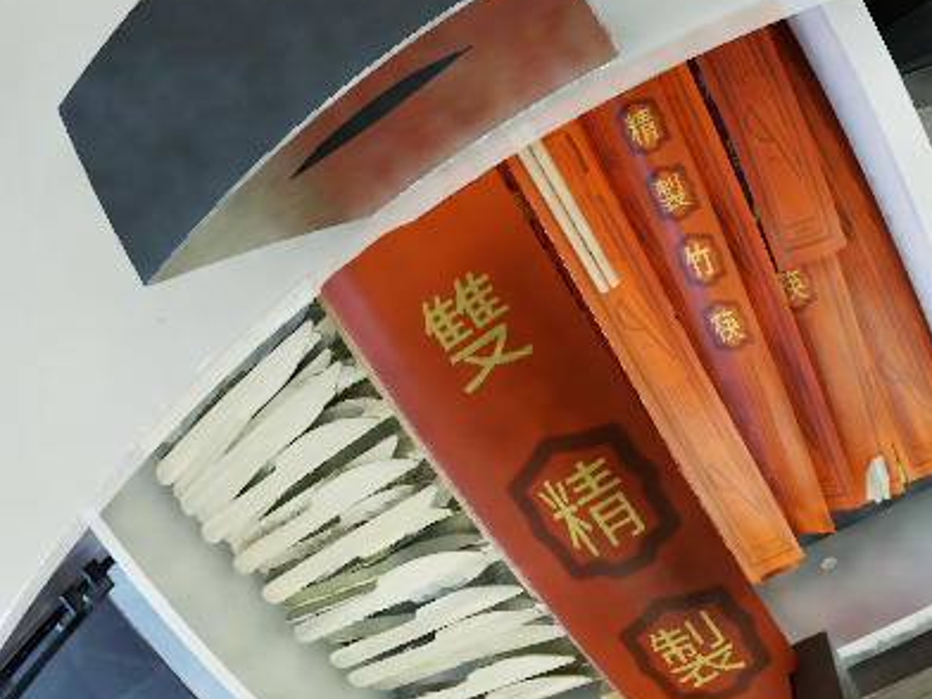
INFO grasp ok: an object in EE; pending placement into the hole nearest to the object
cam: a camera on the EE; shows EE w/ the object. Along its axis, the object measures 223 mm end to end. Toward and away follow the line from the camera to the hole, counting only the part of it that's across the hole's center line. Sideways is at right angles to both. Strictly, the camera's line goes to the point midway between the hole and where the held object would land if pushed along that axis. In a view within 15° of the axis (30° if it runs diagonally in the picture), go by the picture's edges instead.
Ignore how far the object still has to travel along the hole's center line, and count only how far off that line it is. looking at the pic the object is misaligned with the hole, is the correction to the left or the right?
to the right

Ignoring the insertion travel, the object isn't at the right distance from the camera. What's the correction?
Move it farther from the camera.

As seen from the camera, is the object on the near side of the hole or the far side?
near

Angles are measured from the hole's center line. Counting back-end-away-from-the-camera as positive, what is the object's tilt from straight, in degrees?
-3 degrees

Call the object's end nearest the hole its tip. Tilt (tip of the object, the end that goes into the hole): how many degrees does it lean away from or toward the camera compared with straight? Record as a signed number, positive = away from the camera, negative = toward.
3°
